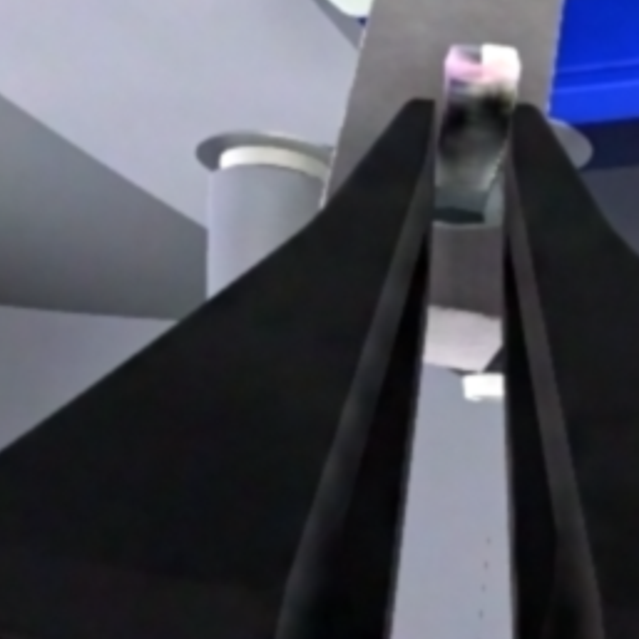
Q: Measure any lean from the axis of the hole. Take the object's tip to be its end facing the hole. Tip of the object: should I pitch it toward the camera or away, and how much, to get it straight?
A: Away, 5.3°
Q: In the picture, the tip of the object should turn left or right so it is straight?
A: left
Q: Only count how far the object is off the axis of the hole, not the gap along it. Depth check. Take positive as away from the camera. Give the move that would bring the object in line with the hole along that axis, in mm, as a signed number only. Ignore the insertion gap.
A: -2.4
